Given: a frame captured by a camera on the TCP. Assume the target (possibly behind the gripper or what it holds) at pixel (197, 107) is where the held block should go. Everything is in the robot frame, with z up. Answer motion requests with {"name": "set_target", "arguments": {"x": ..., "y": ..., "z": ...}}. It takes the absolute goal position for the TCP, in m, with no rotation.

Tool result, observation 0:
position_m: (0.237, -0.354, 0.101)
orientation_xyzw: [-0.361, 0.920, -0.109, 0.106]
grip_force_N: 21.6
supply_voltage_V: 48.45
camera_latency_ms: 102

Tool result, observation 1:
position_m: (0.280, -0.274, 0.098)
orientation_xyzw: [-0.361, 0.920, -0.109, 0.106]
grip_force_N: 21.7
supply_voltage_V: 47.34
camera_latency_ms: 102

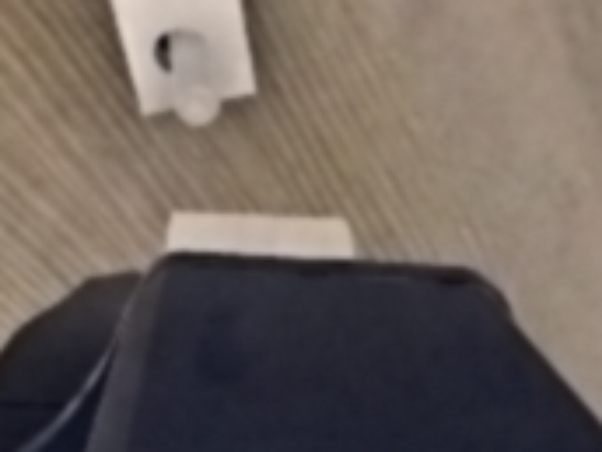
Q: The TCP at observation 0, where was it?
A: (0.237, -0.354, 0.101)
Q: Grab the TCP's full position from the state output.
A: (0.280, -0.274, 0.098)
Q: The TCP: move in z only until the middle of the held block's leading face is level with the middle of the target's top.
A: {"name": "set_target", "arguments": {"x": 0.280, "y": -0.274, "z": 0.060}}
